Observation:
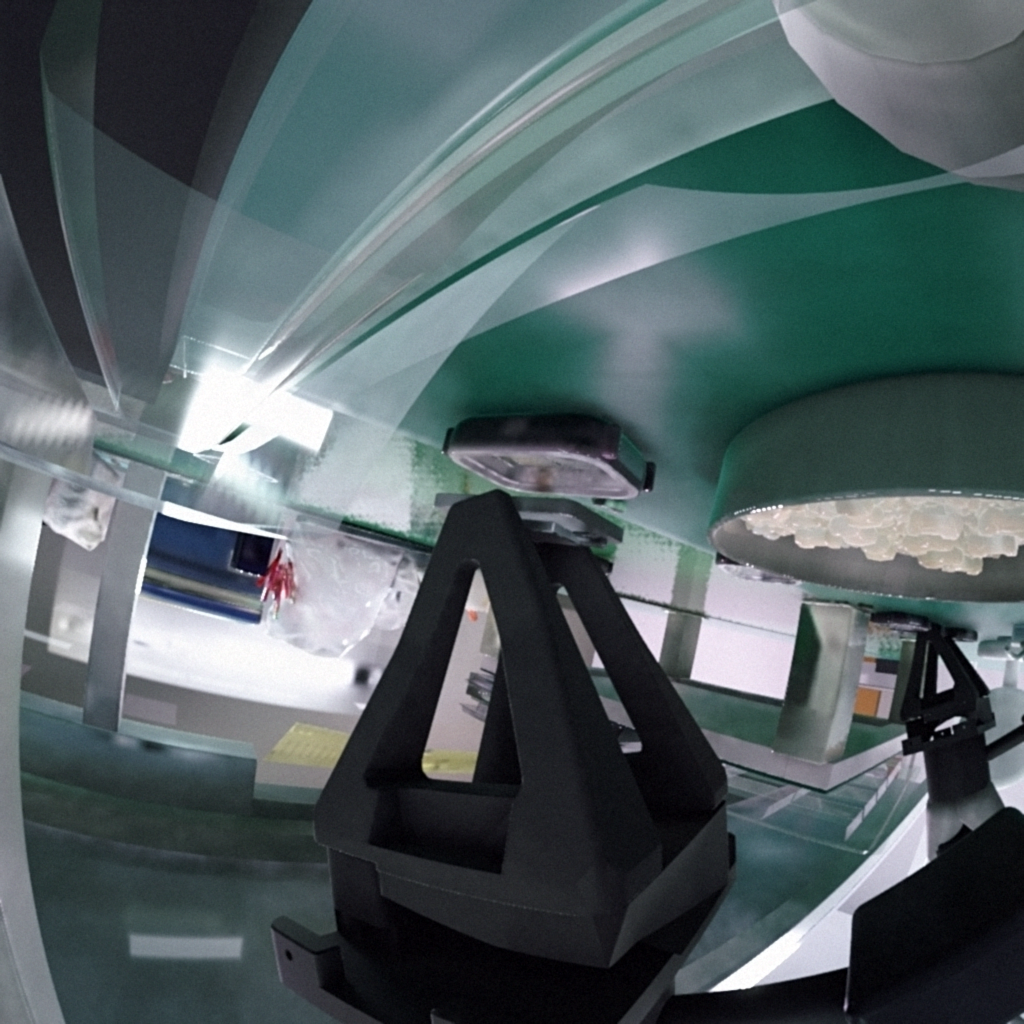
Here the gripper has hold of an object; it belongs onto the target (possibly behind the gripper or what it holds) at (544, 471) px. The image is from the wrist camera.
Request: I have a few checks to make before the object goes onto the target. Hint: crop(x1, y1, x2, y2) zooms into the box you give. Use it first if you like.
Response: crop(410, 340, 700, 630)
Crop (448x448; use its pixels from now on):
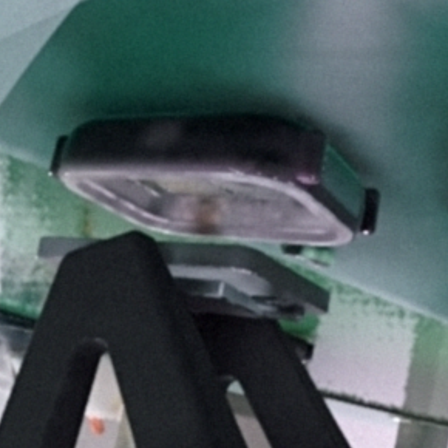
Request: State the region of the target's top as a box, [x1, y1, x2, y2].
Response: [79, 170, 339, 233]
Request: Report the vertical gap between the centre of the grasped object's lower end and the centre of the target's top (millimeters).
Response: 11.6 mm
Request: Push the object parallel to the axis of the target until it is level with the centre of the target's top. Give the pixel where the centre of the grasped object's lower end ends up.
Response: [201, 193]
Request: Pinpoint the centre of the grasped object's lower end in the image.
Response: [186, 265]
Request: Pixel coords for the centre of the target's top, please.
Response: [208, 202]
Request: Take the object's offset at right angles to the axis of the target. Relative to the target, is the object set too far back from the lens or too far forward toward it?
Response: Too far forward toward the lens, 4.6 mm.
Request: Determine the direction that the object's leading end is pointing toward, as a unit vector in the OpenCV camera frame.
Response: [0.19, -0.97, 0.18]
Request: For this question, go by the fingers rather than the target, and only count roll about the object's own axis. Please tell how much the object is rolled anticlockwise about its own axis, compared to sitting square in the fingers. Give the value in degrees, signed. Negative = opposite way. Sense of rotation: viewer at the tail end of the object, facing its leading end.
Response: -1
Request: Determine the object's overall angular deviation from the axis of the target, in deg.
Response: 1 degree
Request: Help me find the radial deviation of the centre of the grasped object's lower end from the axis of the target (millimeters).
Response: 4.8 mm
